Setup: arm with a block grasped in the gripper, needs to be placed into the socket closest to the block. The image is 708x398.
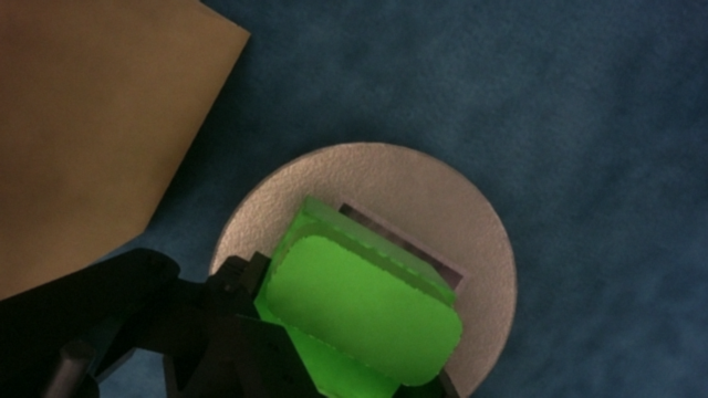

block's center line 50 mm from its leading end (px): (339, 349)
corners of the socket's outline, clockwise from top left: (343, 202), (463, 276), (386, 390), (266, 323)
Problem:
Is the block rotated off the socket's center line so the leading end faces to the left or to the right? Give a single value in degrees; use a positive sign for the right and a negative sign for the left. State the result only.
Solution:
-1
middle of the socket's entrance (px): (366, 299)
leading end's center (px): (333, 291)
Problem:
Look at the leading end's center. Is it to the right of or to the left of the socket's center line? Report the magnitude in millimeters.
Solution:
left, 13 mm
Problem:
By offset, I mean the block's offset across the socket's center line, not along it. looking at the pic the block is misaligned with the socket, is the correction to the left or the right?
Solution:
to the right
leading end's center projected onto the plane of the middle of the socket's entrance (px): (333, 288)
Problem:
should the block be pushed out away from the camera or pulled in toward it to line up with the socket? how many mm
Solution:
pushed out away from the camera, 7 mm
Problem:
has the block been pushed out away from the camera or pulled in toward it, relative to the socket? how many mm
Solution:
pulled in toward the camera, 7 mm
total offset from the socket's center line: 15 mm
